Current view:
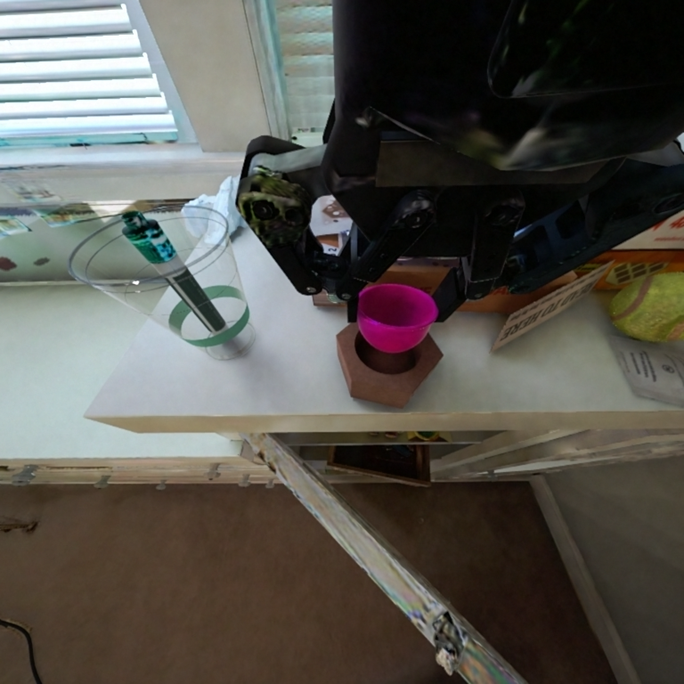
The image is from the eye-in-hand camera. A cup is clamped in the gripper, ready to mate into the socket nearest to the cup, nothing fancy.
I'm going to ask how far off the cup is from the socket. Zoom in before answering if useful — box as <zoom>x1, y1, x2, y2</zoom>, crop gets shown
<zoom>330, 290, 440, 400</zoom>
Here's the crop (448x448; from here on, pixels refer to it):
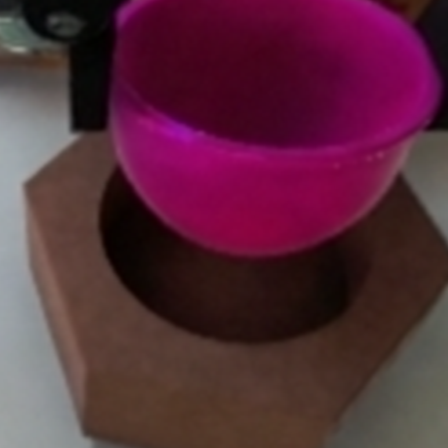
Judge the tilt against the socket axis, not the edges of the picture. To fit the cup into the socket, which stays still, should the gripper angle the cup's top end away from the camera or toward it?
Angle the top end 12 degrees toward the camera.
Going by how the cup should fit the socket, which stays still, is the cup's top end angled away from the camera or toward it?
The top end is angled 12 degrees away from the camera.
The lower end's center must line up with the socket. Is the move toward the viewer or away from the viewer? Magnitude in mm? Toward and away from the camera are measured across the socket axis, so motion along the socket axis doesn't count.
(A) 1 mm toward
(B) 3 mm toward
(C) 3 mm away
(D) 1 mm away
B
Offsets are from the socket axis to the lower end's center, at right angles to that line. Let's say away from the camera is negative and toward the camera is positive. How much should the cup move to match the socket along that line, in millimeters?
+3 mm
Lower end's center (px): (240, 198)
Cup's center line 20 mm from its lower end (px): (255, 119)
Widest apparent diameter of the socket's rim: 279 px
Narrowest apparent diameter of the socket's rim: 222 px
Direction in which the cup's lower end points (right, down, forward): [0.01, 0.74, 0.67]
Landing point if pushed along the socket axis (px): (237, 208)
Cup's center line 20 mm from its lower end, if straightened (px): (257, 135)
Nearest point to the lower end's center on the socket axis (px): (237, 211)
